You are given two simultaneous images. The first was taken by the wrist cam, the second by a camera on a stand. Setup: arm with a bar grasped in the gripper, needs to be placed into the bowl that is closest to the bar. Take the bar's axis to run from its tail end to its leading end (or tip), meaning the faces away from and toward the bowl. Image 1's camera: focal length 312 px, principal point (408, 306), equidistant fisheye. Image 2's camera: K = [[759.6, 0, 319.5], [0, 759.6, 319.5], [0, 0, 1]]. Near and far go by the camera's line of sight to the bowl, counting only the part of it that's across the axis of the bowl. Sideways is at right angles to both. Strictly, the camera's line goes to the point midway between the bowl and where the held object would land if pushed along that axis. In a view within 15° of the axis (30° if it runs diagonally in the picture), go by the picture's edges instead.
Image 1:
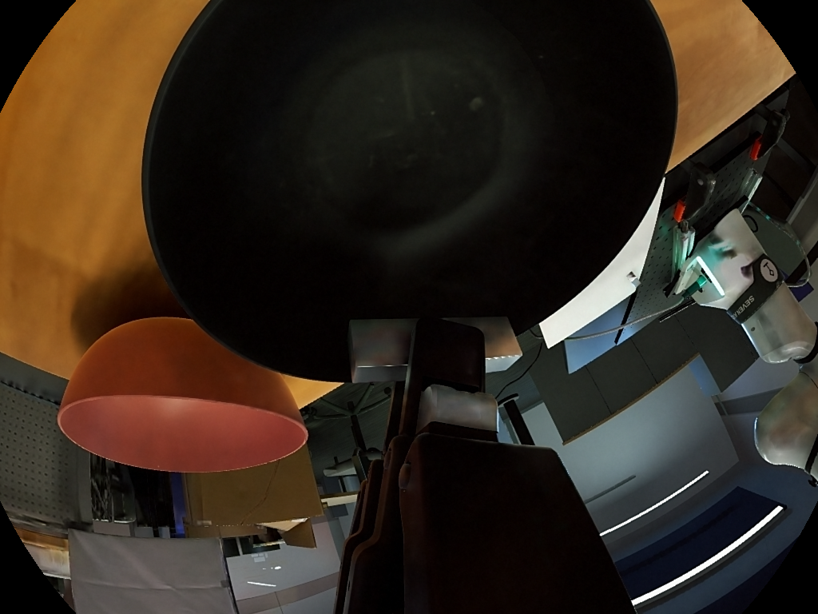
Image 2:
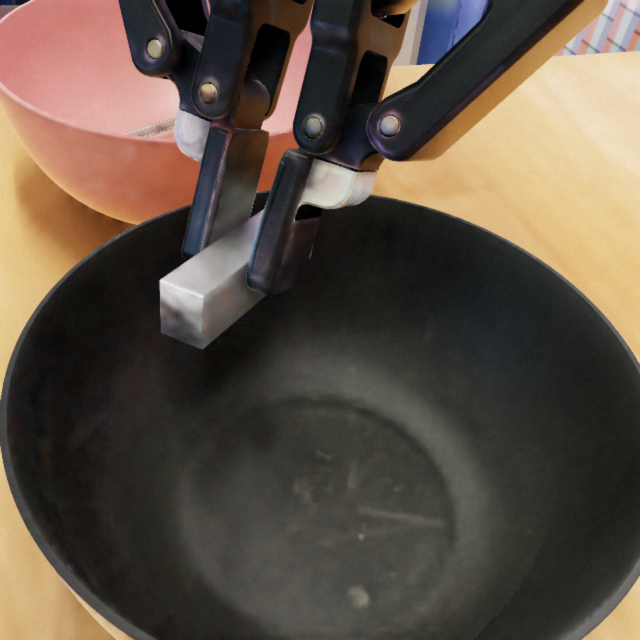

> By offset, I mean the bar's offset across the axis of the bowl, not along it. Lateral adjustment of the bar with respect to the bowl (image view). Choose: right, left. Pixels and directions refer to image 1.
Right
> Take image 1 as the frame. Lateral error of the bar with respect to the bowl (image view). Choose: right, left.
Left
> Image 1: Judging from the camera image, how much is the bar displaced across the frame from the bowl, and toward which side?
27.2 mm toward the left
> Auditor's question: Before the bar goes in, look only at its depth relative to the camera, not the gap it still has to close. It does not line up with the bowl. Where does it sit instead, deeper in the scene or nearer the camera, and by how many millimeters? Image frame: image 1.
Deeper in the scene, 23.9 mm
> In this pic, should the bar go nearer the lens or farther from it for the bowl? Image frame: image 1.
Nearer
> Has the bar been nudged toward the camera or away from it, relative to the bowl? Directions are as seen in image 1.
Away from it
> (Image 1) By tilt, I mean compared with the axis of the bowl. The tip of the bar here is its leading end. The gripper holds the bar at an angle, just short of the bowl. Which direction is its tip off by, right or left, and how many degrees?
Right, 8 degrees
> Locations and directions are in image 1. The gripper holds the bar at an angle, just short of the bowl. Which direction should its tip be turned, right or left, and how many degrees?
Left, 8 degrees
